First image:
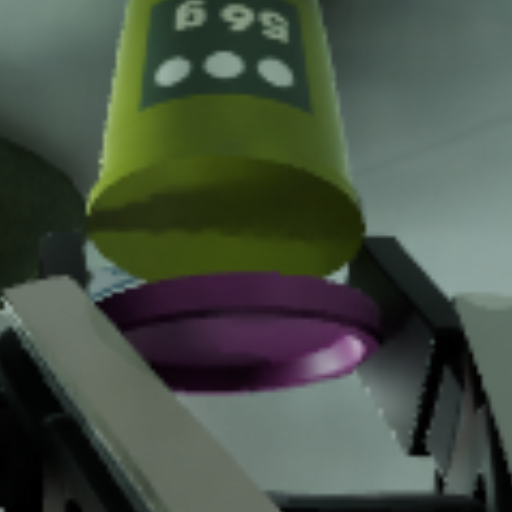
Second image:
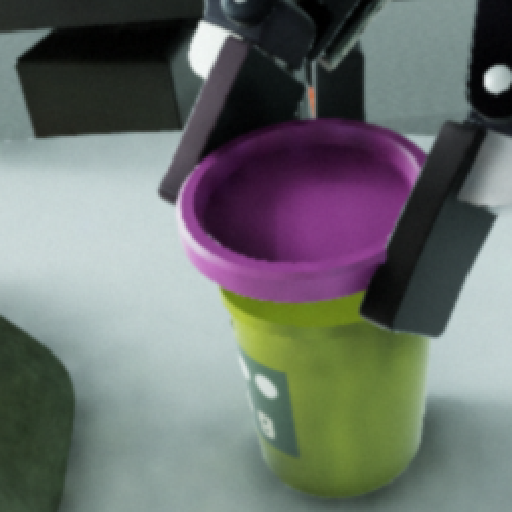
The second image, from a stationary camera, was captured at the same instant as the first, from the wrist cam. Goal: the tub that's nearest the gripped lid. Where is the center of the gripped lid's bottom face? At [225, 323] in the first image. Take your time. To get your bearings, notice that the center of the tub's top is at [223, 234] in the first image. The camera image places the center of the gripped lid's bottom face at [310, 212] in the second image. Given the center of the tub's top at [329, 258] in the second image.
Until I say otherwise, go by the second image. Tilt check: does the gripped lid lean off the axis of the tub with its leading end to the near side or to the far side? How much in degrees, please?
9 degrees to the far side
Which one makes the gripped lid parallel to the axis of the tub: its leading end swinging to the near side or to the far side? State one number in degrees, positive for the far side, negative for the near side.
-9
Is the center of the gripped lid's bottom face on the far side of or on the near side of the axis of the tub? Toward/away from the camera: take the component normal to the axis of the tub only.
Near side
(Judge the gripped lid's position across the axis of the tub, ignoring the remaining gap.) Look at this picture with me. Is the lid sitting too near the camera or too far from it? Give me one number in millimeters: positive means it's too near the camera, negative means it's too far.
+5.2 mm
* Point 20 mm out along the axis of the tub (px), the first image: [218, 343]
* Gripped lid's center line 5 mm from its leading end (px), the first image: [226, 352]
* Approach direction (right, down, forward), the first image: [0.10, -0.88, 0.47]
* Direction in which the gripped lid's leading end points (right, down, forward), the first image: [0.00, -0.93, 0.37]
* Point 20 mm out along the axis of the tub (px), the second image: [320, 170]
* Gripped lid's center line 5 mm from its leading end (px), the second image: [308, 191]
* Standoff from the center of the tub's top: 13.9 mm
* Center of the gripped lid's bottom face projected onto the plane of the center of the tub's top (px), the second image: [317, 273]
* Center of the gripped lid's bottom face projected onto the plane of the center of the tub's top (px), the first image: [227, 251]
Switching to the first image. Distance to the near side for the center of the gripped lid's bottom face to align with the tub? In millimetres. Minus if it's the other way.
5.8
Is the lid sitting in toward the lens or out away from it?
out
